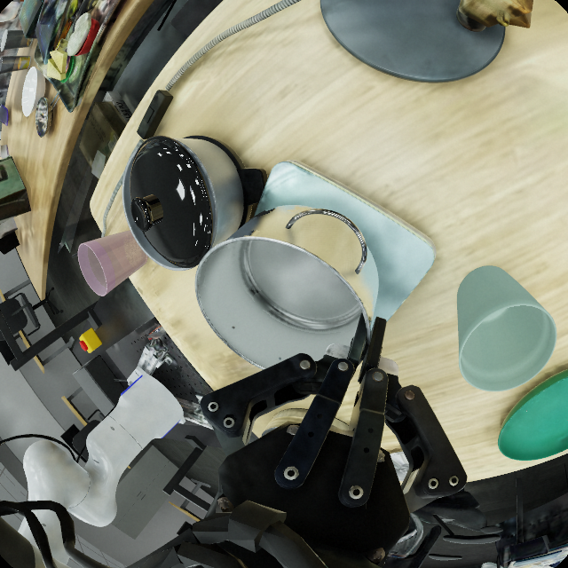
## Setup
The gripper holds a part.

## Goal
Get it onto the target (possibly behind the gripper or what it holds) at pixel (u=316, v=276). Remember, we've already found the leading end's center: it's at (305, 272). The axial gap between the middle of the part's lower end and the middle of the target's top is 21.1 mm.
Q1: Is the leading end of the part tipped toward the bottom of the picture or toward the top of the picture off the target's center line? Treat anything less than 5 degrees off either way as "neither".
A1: up
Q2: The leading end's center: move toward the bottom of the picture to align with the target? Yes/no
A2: yes
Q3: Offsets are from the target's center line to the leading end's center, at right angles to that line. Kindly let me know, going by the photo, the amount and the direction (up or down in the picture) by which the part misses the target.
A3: Up, 13.3 mm
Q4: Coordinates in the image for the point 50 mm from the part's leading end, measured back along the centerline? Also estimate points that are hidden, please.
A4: (279, 316)
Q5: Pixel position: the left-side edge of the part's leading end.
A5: (245, 261)
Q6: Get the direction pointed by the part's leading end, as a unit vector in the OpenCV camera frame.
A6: [0.39, -0.59, 0.71]
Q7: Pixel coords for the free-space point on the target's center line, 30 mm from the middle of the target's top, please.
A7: (305, 293)
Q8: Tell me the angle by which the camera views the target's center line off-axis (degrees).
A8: 31 degrees
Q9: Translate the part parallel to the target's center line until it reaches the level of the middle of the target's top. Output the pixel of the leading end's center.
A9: (313, 261)
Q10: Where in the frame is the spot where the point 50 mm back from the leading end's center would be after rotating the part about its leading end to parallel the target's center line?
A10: (278, 305)
